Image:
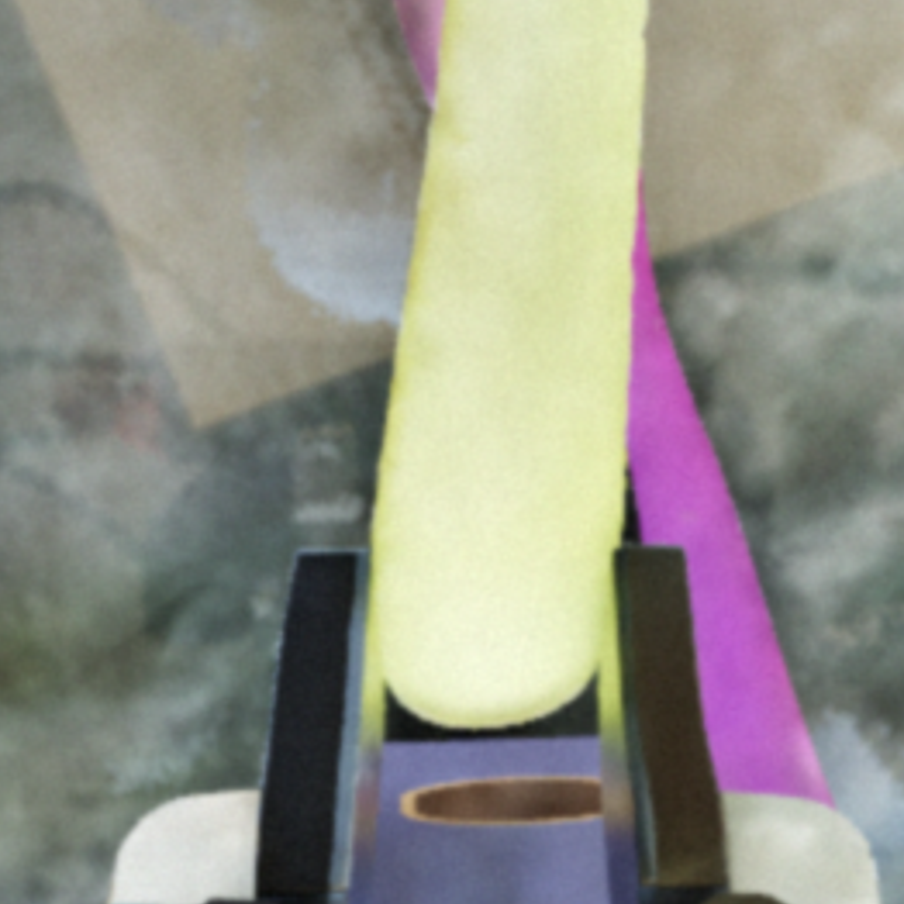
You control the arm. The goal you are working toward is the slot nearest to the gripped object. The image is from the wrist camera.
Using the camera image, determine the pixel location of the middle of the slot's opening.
(523, 800)
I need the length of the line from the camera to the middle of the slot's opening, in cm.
17.6 cm
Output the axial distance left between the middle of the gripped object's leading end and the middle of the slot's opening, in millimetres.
14 mm
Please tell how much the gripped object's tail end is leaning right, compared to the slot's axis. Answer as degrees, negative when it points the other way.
-1
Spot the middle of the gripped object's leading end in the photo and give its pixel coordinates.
(486, 721)
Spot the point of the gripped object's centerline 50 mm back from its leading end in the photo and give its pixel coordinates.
(505, 346)
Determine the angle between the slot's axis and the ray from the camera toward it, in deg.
39°
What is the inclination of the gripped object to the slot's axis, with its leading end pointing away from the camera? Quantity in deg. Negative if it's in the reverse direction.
+6
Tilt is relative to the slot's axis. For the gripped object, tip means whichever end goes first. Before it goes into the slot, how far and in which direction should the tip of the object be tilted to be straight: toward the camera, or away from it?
6° toward the camera
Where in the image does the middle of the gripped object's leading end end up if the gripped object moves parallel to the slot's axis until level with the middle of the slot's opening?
(480, 803)
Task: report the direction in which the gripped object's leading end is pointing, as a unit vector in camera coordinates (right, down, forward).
[-0.02, 0.61, 0.79]
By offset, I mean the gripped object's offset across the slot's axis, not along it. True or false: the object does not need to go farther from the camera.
False
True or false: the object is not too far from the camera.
True
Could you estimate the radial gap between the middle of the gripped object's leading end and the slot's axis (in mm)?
5 mm
